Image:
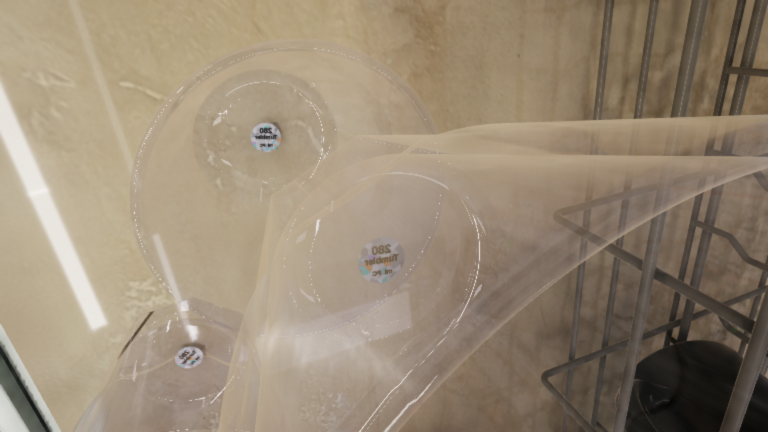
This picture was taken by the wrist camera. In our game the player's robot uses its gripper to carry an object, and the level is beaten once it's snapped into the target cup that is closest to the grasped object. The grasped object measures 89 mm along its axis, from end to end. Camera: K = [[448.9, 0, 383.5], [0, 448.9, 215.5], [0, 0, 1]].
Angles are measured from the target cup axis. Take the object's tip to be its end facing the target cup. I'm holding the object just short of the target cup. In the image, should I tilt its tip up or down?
Up

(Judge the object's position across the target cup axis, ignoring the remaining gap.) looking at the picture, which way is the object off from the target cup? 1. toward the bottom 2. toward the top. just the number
1

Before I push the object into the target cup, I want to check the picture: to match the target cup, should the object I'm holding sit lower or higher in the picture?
higher

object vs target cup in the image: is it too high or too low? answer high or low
low

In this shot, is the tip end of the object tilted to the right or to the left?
It's tilted to the right.

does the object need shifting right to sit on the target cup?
no

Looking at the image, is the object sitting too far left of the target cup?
No

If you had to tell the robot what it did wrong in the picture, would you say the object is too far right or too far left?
I'd say it's too far right.
